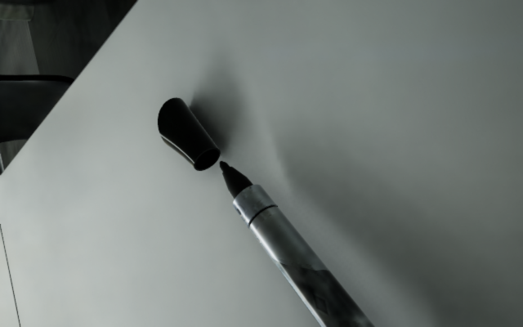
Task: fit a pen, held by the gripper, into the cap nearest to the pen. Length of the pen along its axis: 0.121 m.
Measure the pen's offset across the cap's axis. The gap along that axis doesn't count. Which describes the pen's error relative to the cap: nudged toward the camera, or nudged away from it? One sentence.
It's nudged toward the camera.
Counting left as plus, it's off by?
-4.3 mm
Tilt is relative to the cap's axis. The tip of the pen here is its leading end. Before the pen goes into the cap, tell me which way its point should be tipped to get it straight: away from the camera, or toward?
Toward
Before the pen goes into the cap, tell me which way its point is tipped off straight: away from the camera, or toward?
Away
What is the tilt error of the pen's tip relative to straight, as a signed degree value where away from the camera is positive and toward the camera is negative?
+4°
